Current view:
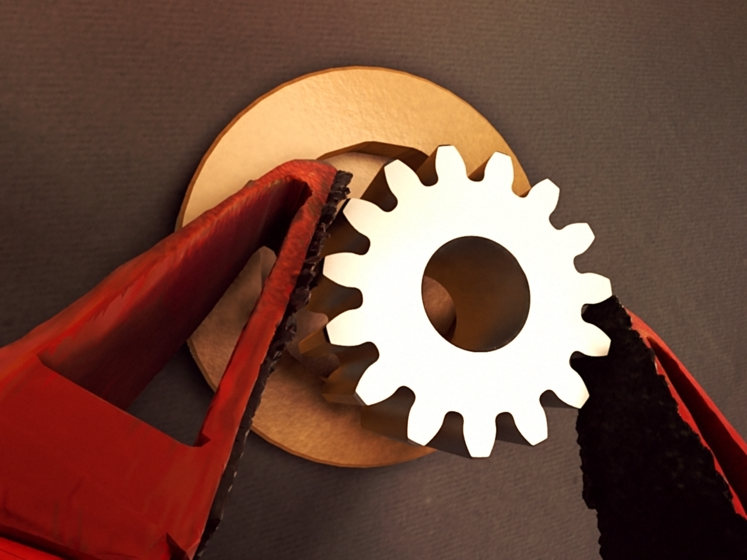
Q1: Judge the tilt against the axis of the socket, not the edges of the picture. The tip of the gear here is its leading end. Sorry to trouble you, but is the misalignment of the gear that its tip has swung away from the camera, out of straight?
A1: Yes
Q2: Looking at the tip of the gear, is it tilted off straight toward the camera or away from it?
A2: Away
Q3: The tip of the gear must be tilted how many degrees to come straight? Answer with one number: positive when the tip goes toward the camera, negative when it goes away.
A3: +8°
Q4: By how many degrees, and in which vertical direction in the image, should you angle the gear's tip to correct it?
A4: 11° up
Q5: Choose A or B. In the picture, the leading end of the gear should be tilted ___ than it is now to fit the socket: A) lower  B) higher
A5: B
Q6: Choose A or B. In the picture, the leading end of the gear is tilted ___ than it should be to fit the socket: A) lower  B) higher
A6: A
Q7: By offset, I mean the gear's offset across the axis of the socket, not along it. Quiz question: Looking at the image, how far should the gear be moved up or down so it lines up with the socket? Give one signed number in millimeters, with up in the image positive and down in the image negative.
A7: +8 mm
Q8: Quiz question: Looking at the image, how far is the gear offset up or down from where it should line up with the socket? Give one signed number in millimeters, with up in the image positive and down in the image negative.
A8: -8 mm
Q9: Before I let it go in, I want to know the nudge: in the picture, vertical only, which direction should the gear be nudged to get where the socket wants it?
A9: Up
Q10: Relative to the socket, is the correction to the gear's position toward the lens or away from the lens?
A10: Toward the lens
